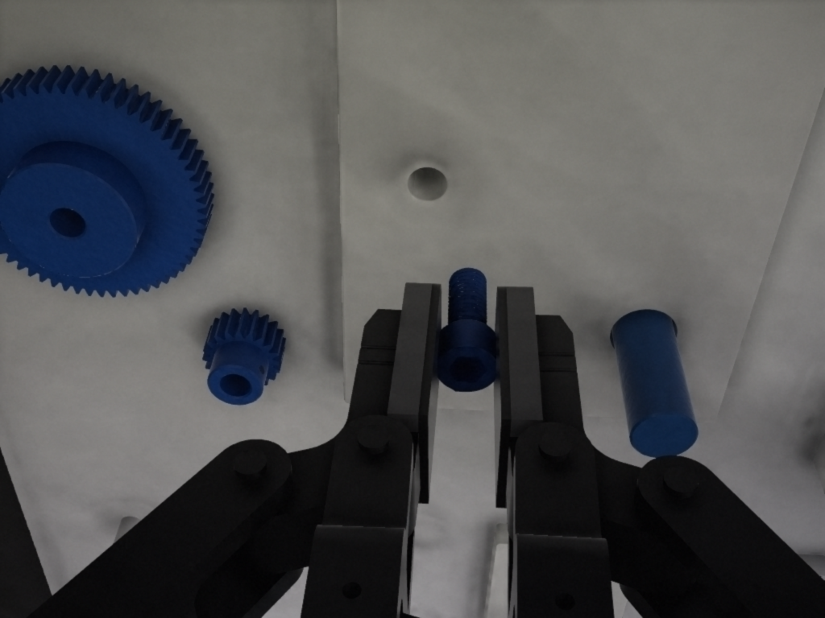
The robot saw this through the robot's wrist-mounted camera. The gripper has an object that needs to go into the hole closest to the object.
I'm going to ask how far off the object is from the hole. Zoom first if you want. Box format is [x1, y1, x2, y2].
[340, 60, 690, 410]
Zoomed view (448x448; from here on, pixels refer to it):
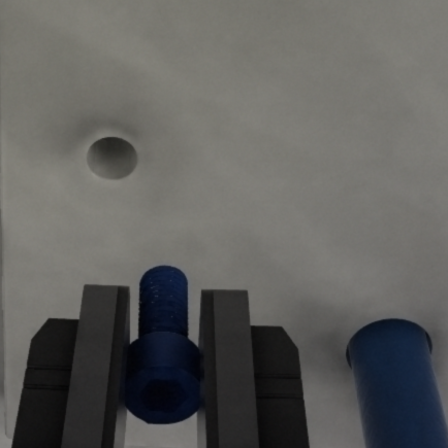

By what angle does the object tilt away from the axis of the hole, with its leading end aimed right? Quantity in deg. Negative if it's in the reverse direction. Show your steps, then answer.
Leading end at (163, 283)
20 mm back along its center line: (163, 366)
If it were straight, that would be at (163, 365)
The difference has a component of 0.0 px left
At about 6.68 px/mm, that's 0.0 / 6.68 = 0.0 mm
Its back end leans asin(0.0 / 20) = 0° that way
Final answer: 0

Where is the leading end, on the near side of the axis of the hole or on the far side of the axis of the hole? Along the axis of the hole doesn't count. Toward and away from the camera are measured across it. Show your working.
Leading end at (163, 283), hole at (111, 159)
Gap along the axis ≈ 33.0 mm
Pushed straight in, it lands at (164, 171)
Its miss has a component of 10.3 px to the far side
Scale that way ≈ 4.65 px/mm
Offset = 10.3 / 4.65 = 2.2 mm
Final answer: Far side

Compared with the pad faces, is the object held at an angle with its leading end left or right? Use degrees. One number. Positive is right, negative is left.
-1

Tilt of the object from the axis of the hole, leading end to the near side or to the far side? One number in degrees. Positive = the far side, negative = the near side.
-1

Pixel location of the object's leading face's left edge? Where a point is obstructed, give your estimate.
(139, 282)

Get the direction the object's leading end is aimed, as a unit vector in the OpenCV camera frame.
[0.05, -0.65, 0.76]

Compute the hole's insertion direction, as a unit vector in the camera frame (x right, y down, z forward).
[0.05, -0.64, 0.77]

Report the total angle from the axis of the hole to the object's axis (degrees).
1 degree
